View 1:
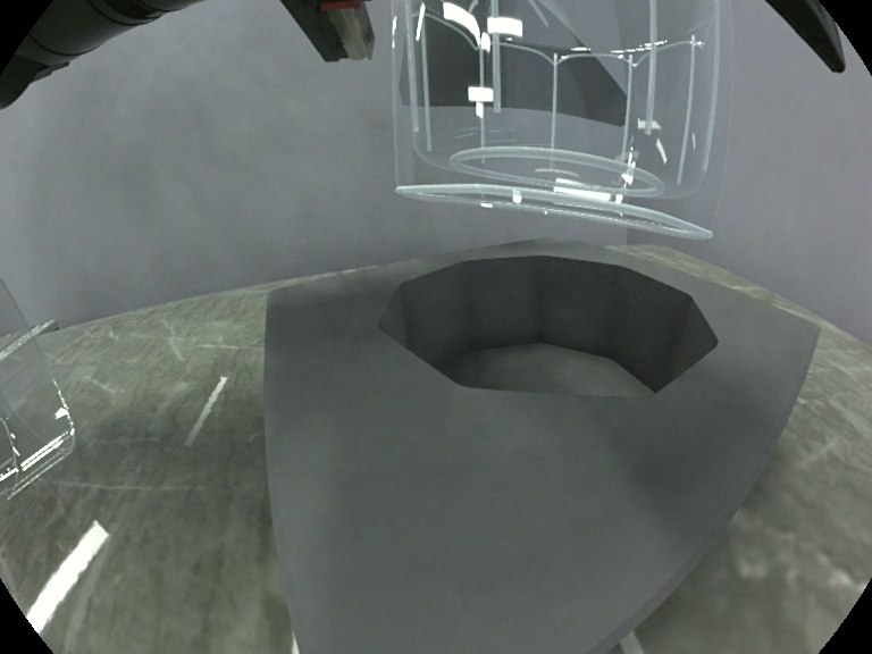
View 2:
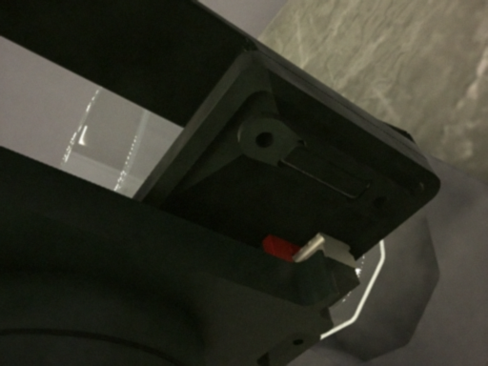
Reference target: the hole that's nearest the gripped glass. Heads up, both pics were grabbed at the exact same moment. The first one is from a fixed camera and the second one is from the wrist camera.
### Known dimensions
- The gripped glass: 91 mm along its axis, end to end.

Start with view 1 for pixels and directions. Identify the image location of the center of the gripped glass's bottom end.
(553, 212)

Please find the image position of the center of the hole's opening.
(549, 296)

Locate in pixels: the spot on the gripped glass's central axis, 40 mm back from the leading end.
(562, 38)

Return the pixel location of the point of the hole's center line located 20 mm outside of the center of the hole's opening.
(551, 204)

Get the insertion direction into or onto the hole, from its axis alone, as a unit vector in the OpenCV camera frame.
[0.07, 0.90, 0.43]

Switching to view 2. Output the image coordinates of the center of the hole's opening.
(348, 267)

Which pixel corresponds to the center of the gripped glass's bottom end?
(318, 256)

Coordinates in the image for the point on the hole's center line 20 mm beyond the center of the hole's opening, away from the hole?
(317, 256)

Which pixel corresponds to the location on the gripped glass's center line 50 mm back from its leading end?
(206, 211)

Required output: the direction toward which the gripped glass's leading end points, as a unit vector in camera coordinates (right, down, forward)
[0.80, 0.36, 0.48]

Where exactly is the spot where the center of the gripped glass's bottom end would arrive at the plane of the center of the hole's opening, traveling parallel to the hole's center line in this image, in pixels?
(346, 267)

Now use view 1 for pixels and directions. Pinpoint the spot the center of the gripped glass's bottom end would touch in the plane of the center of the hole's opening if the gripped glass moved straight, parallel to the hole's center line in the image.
(551, 295)

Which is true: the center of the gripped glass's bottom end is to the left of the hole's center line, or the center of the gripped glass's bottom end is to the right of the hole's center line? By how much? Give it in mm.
0 mm

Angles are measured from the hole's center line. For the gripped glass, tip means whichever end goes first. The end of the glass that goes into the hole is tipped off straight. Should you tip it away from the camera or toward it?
away

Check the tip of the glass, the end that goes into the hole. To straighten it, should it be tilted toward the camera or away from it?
Away from it

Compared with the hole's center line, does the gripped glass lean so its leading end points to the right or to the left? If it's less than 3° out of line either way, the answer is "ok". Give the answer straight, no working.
Left

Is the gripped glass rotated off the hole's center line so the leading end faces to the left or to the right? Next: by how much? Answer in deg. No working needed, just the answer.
Left, 6°
